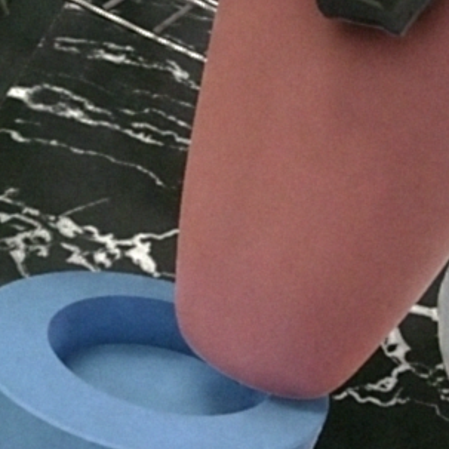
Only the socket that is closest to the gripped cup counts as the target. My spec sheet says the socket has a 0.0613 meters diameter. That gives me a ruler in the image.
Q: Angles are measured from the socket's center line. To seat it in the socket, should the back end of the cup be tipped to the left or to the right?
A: left

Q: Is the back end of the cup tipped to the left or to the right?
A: right

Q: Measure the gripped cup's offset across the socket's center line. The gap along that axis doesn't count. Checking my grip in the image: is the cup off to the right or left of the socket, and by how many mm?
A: Right, 24.4 mm

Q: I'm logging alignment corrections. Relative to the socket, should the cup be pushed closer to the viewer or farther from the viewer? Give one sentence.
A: It should be pushed closer to the viewer.

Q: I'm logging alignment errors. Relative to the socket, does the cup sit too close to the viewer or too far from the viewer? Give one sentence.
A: It sits too far from the viewer.

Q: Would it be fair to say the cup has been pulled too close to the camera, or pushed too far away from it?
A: pushed
